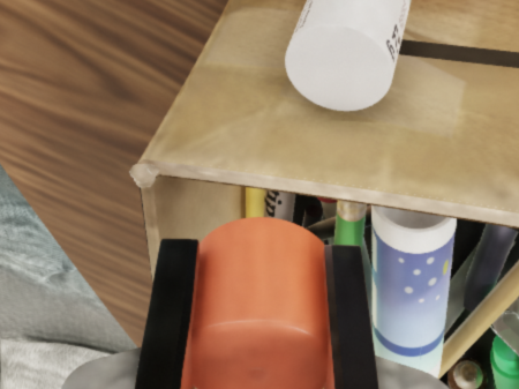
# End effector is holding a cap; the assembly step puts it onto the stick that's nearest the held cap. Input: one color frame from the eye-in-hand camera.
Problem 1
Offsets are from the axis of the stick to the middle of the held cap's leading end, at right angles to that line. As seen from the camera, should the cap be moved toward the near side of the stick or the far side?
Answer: near

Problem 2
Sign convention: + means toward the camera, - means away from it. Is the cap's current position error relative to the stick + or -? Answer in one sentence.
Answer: The error is -.

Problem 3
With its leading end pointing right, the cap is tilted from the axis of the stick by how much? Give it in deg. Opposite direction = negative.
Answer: -11

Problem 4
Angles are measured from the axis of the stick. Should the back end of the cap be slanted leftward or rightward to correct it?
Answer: It should be slanted leftward.

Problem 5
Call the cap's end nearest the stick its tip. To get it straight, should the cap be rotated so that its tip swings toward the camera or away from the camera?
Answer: Toward the camera
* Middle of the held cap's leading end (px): (263, 269)
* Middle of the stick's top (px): (337, 69)
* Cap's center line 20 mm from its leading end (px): (258, 352)
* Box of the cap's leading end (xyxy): [192, 216, 334, 318]
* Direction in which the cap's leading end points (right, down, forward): [0.08, -0.53, 0.85]
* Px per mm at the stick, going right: 4.2
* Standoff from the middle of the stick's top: 57.7 mm
